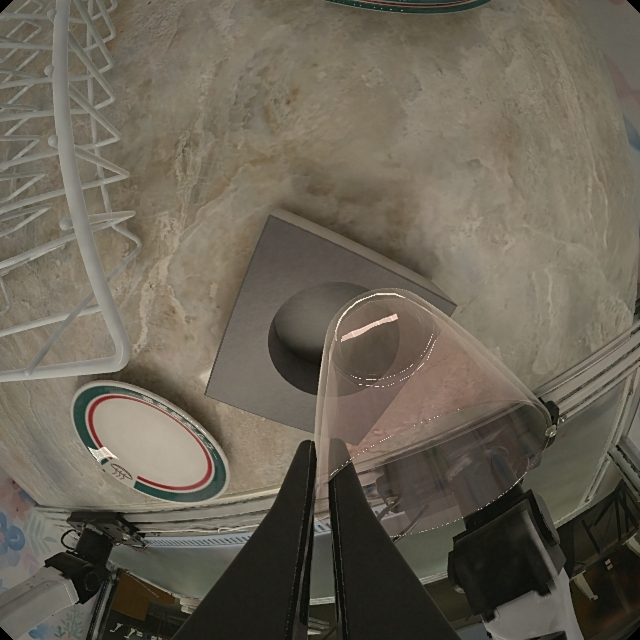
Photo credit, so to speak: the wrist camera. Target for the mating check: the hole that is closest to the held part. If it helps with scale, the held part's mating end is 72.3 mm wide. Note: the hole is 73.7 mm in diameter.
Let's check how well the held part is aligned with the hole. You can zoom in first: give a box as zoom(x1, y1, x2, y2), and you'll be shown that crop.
zoom(180, 110, 570, 500)
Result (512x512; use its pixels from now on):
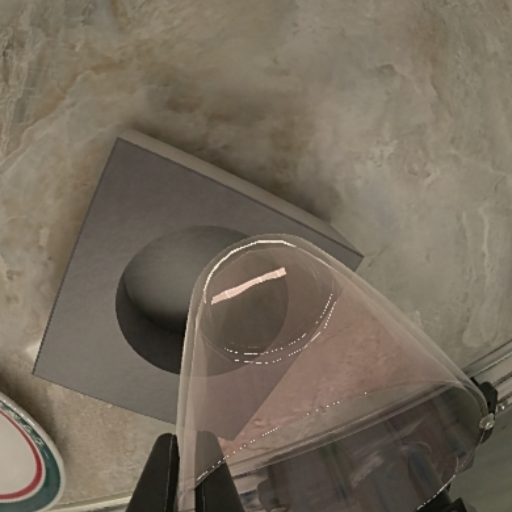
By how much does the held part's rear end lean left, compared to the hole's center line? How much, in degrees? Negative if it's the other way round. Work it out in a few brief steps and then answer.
Leading end at (264, 300)
50 mm back along its center line: (301, 387)
If it were straight, that would be at (296, 378)
The difference has a component of 3.7 px right
At about 3.19 px/mm, that's 3.7 / 3.19 = 1.2 mm
Its rear end leans asin(1.2 / 50) = 1° that way, so its leading end points left
Final answer: -1
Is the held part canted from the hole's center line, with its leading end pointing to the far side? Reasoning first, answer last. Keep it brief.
If it were straight, the held part would be seen about 31° from end-on
It's seen about 37° from end-on
Its rear end leans 37 - 31 = 6° to the far side, so its leading end points to the near side
Final answer: no
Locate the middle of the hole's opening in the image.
(202, 309)
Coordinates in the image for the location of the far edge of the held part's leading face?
(275, 353)
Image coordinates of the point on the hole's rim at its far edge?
(223, 373)
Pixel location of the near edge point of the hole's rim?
(177, 229)
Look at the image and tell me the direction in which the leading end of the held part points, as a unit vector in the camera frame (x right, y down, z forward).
[-0.07, -0.49, 0.87]
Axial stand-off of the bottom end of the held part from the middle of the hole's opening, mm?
4.5 mm
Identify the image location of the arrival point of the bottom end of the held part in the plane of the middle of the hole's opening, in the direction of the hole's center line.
(262, 295)
